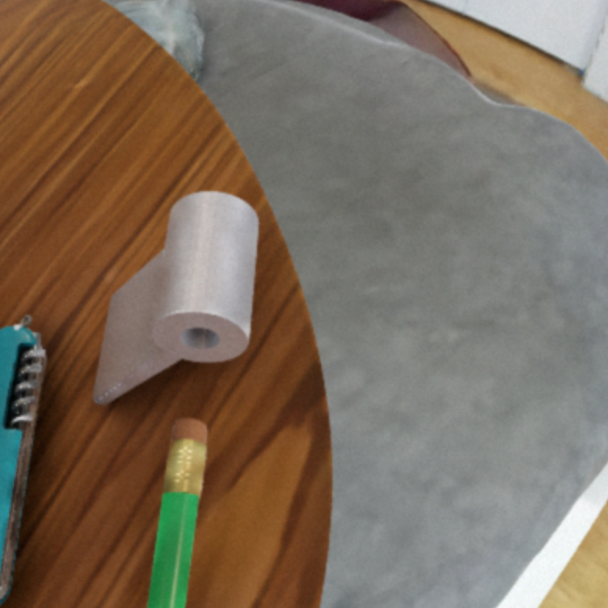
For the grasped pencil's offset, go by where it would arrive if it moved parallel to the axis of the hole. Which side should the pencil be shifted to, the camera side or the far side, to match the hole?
The far side, 3.7 mm.
